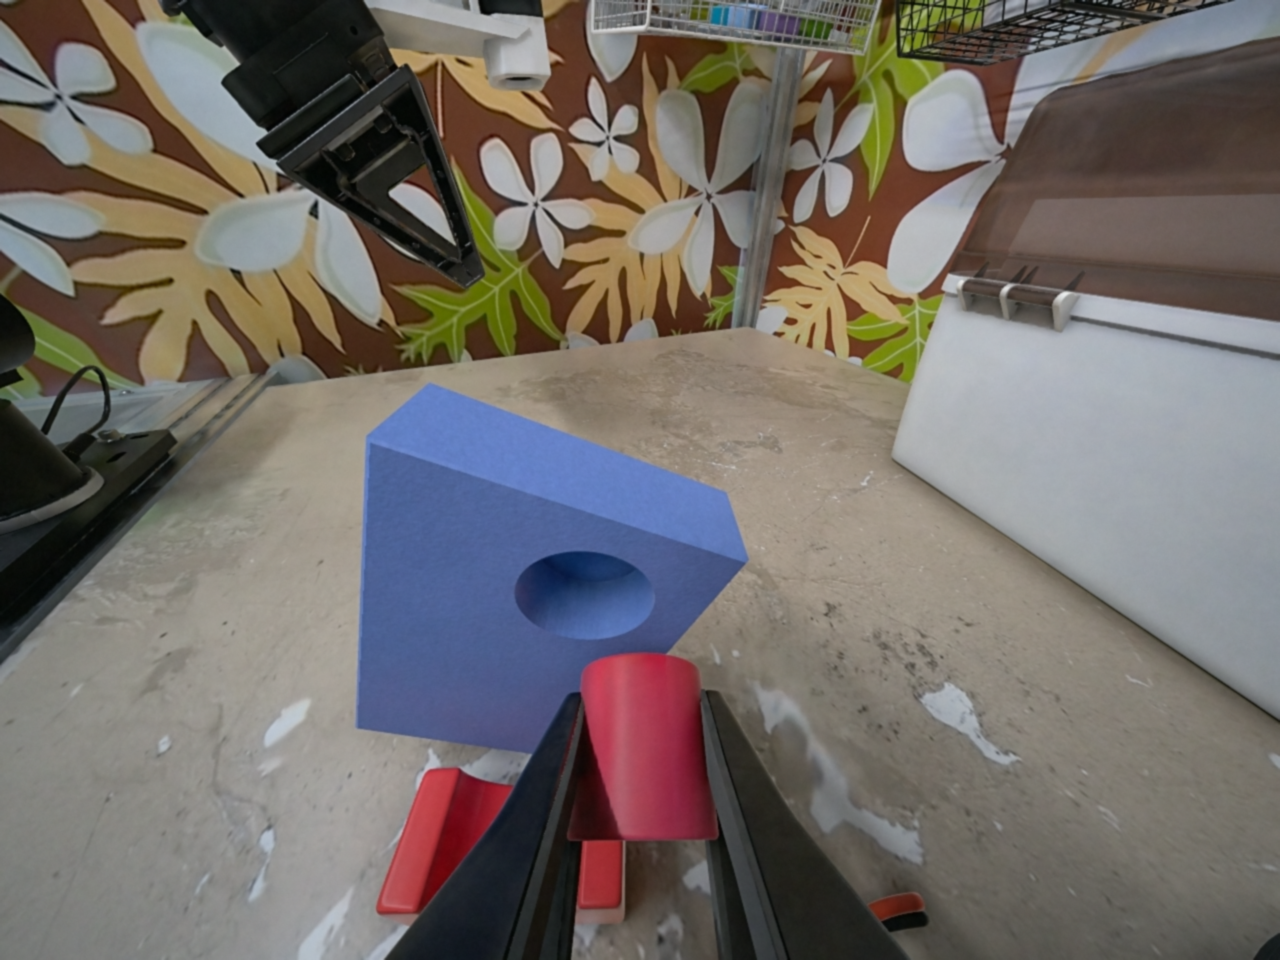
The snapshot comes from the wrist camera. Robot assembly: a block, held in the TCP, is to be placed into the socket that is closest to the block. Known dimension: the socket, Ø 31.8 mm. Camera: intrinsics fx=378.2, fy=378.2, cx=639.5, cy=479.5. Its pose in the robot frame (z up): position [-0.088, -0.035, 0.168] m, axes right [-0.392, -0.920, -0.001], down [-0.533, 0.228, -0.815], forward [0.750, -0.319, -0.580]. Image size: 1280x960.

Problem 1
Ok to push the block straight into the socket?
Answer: No. Tilt the block's rear end 11 degrees nearer to the camera, pivoting on its leading end. Move the block 14 mm to the left and 21 mm nearer to the camera. Then push it straight in.

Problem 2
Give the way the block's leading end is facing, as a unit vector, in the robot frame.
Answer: [0.91, -0.38, 0.19]

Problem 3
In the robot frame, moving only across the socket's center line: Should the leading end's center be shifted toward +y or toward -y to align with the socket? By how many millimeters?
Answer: +y, 12 mm

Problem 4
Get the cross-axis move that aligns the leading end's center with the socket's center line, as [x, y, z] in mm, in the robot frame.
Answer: [4.8, 11.7, 21.8]

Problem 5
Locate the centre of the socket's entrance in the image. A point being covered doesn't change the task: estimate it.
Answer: (585, 600)

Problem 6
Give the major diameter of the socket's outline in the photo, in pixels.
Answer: 140 px

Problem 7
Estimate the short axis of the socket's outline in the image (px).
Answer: 88 px

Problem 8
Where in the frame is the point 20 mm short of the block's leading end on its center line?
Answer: (642, 773)

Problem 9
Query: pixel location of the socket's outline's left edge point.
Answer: (514, 598)

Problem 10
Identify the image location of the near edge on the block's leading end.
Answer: (645, 651)

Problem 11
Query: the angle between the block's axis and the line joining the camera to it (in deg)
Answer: 73 degrees

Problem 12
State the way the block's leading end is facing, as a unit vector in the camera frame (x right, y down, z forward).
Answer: [-0.01, -0.72, 0.69]

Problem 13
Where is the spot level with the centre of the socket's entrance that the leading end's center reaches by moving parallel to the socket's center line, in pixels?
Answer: (640, 651)

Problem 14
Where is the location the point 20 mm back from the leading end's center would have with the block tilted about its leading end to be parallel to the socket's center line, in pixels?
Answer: (643, 768)

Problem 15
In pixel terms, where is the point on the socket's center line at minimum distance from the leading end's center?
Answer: (582, 621)
